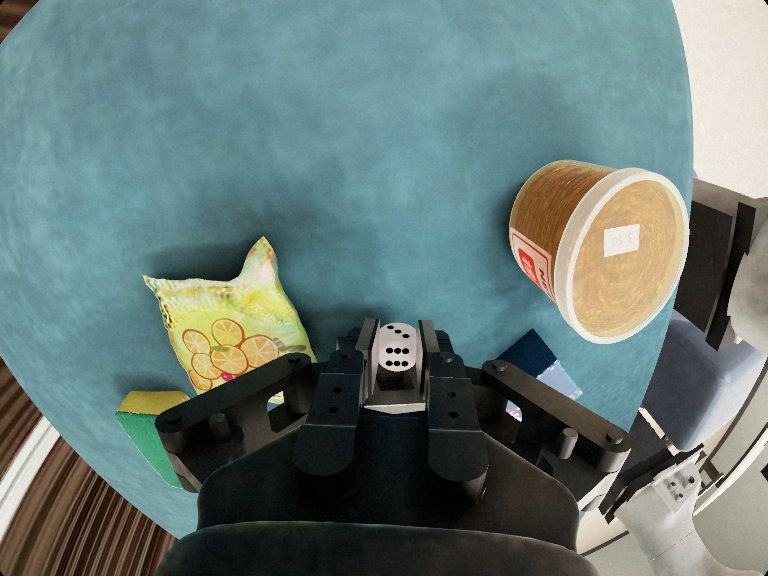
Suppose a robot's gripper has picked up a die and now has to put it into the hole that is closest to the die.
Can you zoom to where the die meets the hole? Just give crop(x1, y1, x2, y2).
crop(330, 320, 430, 420)
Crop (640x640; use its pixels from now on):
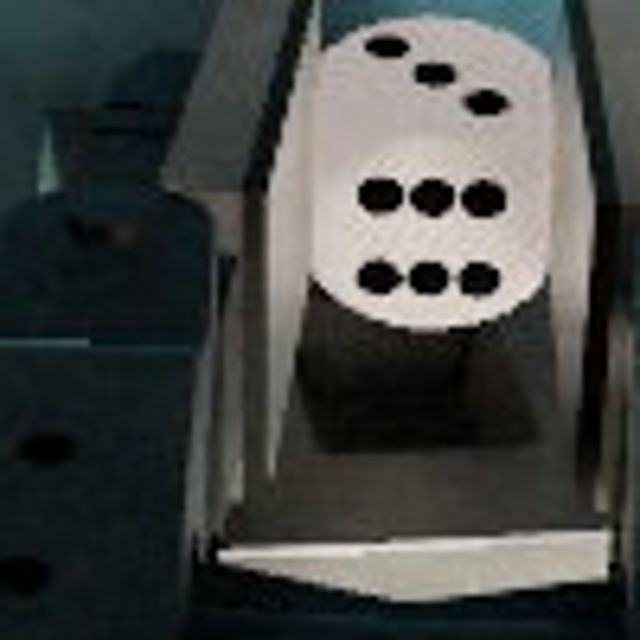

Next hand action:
Tilt the die's tail end 8° right, pivoting on its leading end. Roll it 14° counterclockwise, as seen from its tail end. Move the die 0.2 cm towards the camera. Then guide it straight in.

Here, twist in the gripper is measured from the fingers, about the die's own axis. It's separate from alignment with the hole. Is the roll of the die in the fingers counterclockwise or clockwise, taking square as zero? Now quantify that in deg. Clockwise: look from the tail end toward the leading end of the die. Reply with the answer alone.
1° counterclockwise

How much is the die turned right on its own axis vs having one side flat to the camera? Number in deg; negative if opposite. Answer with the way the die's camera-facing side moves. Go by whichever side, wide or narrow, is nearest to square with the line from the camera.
1

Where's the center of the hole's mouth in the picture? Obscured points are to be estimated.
(406, 372)

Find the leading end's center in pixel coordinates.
(427, 261)

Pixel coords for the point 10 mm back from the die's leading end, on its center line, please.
(432, 159)

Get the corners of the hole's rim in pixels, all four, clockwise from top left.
(274, 300), (486, 297), (545, 445), (317, 455)

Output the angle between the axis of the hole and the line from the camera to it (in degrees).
50

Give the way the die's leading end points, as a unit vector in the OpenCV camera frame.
[-0.01, 0.91, 0.42]

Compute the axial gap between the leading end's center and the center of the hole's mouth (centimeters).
1.0

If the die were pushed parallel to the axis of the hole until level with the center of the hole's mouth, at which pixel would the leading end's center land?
(406, 354)
